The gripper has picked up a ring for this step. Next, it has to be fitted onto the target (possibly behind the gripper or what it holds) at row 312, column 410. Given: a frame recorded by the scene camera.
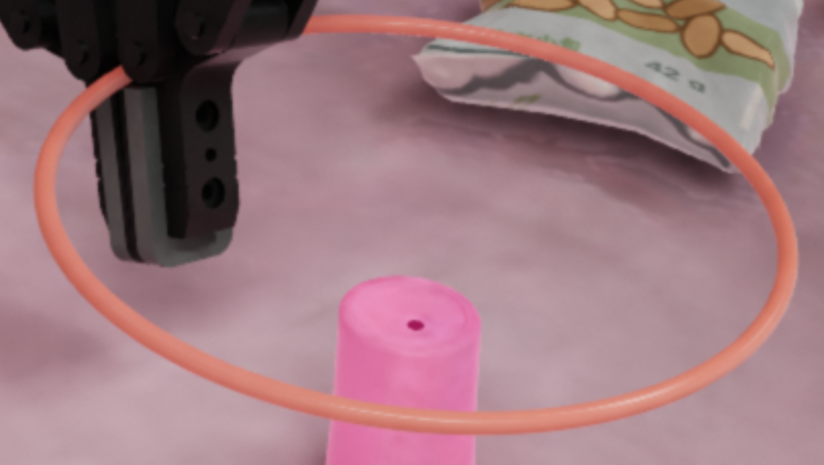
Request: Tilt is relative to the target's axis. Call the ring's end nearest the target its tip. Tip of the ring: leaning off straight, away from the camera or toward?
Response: Away
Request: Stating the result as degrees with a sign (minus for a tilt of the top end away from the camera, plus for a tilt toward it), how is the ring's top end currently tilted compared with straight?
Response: +2.5°
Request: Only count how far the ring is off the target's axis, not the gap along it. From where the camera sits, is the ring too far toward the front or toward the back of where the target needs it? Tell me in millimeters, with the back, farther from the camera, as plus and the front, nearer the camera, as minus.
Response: +8.1 mm
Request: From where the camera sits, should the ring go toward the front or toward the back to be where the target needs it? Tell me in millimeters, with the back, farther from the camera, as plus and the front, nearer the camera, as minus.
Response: -8.1 mm
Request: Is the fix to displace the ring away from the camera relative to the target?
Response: No
